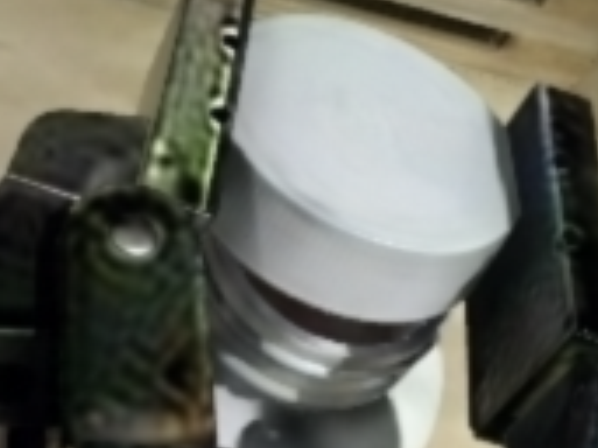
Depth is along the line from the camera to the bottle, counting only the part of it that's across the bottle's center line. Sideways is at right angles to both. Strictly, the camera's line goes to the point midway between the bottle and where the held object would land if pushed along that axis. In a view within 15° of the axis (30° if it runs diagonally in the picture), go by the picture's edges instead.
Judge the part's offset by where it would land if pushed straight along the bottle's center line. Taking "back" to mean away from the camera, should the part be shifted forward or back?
back
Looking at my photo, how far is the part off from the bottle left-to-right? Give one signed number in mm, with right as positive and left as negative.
-3.6 mm
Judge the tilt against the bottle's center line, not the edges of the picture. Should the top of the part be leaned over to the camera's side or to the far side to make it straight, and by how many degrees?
To the camera's side, 10 degrees.
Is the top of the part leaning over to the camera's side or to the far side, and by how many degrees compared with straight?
To the far side, 10 degrees.
